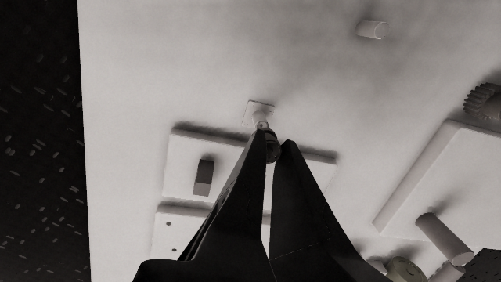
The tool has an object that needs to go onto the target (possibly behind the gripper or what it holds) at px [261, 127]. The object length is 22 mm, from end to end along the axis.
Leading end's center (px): [263, 139]
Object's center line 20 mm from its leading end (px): [271, 157]
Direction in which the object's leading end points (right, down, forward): [-0.14, -0.44, 0.89]
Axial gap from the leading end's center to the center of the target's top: 8.2 mm
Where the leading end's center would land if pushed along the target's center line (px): [261, 132]

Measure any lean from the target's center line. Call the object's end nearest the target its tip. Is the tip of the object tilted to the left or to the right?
The tip is tilted to the left.

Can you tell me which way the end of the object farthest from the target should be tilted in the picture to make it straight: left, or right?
Left

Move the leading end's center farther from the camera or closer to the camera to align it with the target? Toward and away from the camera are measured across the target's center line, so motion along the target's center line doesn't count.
Closer

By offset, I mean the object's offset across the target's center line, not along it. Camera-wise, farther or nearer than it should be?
Farther
